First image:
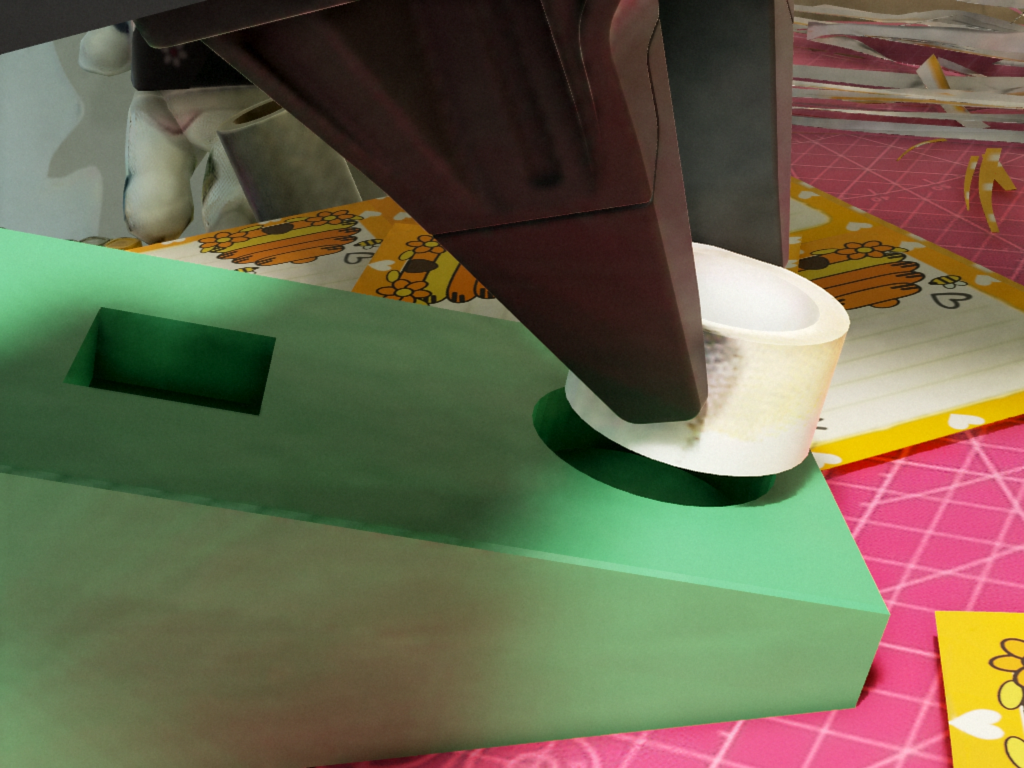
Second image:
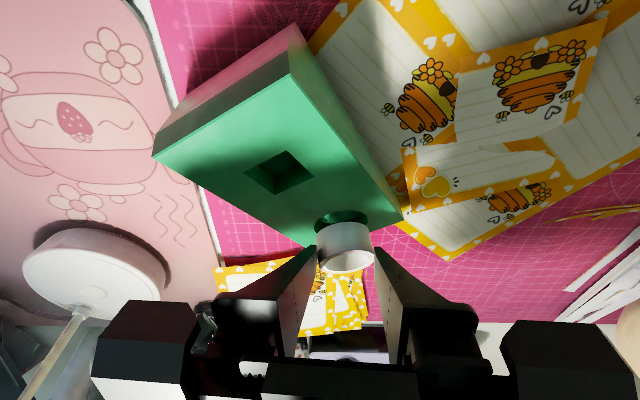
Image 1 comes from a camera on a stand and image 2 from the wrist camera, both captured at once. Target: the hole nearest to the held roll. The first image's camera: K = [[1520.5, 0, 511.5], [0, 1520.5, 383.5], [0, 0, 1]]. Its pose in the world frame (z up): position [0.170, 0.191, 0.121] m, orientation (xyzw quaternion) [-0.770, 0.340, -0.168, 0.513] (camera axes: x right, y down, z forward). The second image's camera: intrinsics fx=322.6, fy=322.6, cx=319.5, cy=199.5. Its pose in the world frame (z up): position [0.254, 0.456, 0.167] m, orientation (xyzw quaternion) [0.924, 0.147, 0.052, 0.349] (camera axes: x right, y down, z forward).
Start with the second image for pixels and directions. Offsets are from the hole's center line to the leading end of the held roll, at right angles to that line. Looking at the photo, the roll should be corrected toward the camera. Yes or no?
Yes
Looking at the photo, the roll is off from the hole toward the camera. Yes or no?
No
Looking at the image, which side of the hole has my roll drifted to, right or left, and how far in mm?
Left, 0.7 mm
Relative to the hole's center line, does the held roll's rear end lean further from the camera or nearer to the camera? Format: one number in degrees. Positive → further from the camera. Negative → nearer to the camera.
-1
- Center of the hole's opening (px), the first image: (654, 441)
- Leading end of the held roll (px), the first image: (687, 412)
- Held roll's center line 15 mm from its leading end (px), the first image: (715, 314)
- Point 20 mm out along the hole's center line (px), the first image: (691, 312)
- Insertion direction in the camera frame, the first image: [-0.21, 0.89, 0.41]
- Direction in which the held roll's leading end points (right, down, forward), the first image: [-0.20, 0.89, 0.41]
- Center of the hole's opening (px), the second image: (340, 224)
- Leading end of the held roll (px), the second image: (341, 235)
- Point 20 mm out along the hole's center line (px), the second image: (346, 253)
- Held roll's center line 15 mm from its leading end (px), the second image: (345, 257)
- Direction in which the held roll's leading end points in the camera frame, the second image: [-0.13, -0.82, 0.55]
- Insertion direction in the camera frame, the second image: [-0.13, -0.83, 0.54]
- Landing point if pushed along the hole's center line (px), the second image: (340, 227)
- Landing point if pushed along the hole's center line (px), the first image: (675, 450)
